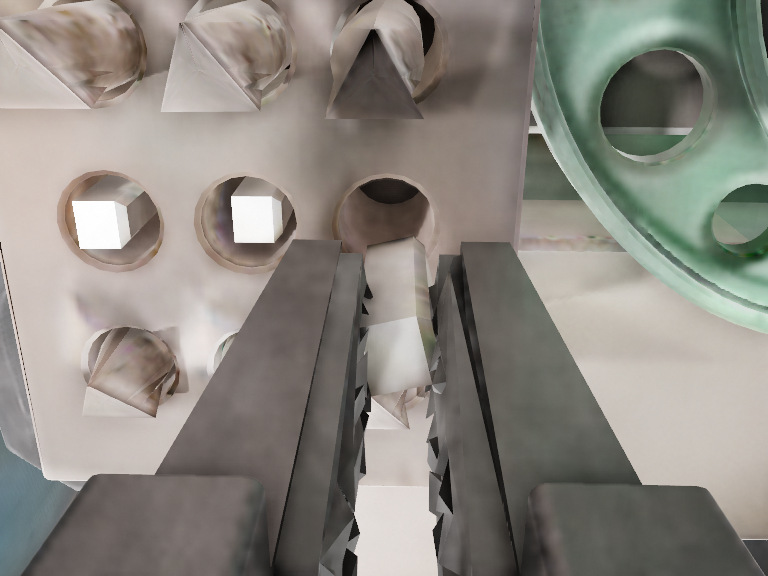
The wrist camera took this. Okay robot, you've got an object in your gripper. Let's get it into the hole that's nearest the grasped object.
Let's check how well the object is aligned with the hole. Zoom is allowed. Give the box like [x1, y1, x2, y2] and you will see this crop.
[300, 110, 620, 430]
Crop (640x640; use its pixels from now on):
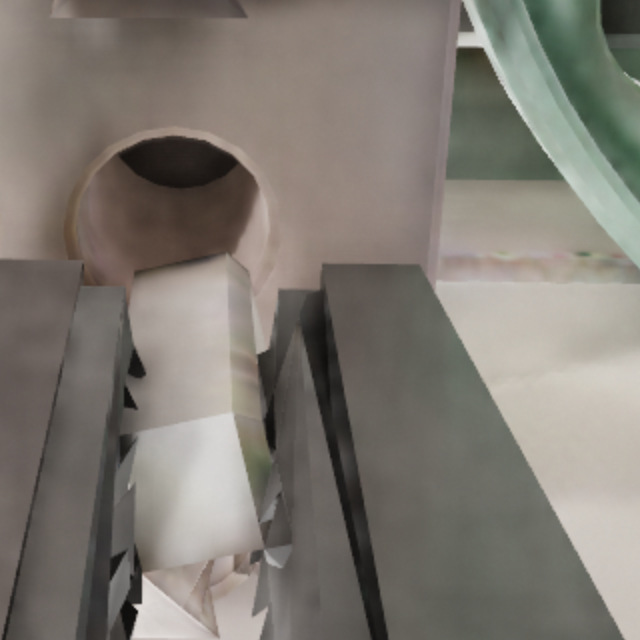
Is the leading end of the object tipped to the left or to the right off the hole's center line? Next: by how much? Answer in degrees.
0°
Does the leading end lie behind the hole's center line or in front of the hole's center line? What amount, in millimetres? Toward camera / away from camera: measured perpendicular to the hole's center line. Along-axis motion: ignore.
0 mm
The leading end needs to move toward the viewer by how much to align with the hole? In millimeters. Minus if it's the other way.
0
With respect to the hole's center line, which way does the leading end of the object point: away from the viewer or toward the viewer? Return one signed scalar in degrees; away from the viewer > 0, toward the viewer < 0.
4
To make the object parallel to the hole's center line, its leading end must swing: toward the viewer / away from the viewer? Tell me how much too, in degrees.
toward, 4°
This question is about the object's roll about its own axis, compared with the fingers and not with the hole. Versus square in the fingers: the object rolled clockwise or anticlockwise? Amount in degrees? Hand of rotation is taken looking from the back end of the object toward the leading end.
anticlockwise, 14°
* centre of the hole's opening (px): (172, 232)
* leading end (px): (201, 311)
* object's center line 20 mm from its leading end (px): (199, 456)
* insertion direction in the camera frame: [0.02, -0.39, 0.92]
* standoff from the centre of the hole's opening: 12 mm
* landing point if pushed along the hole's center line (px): (202, 239)
